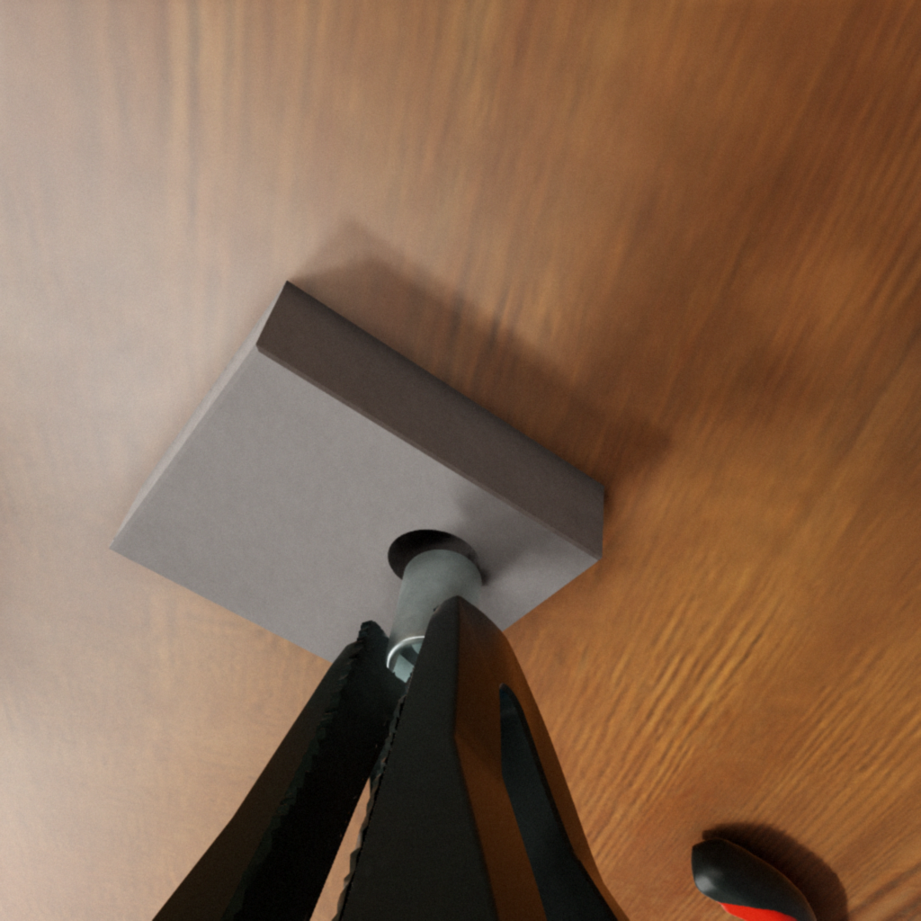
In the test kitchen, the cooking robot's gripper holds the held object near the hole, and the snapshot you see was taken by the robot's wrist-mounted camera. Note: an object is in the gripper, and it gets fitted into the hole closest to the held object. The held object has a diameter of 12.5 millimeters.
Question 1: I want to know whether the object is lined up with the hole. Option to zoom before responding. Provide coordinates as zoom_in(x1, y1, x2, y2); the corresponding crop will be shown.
zoom_in(340, 480, 520, 660)
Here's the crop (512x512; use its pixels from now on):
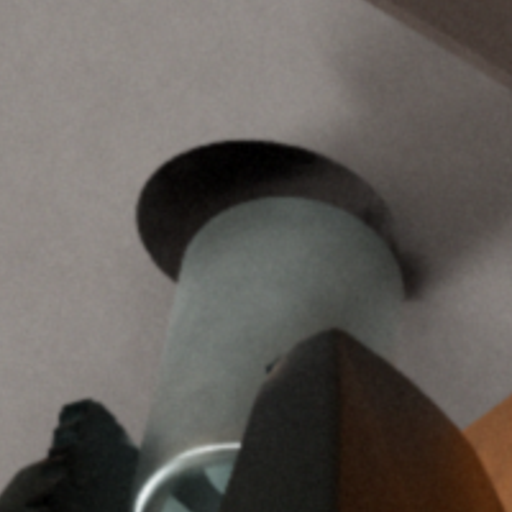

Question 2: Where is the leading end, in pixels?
[292, 281]

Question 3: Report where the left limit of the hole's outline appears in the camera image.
[136, 207]

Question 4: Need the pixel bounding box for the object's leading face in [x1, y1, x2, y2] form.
[181, 190, 404, 368]

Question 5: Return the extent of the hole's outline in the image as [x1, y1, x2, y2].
[136, 139, 399, 320]

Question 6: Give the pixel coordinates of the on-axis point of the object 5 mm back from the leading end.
[283, 339]

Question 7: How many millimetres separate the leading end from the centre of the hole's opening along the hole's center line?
1.8 mm

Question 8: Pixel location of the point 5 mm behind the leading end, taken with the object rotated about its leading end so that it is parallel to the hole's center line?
[279, 351]

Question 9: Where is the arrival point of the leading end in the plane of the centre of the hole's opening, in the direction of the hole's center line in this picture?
[297, 257]

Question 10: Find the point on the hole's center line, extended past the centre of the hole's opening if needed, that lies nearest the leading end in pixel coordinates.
[262, 256]

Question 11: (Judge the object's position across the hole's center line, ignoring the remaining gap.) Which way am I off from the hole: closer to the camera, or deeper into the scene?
Deeper into the scene.

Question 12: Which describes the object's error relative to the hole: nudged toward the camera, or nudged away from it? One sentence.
It's nudged away from the camera.

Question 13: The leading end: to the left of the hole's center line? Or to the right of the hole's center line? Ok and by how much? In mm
Right, 1.9 mm

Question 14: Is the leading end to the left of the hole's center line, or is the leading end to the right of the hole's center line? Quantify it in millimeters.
Right, 1.9 mm

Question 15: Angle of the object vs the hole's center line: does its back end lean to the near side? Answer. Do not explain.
Yes
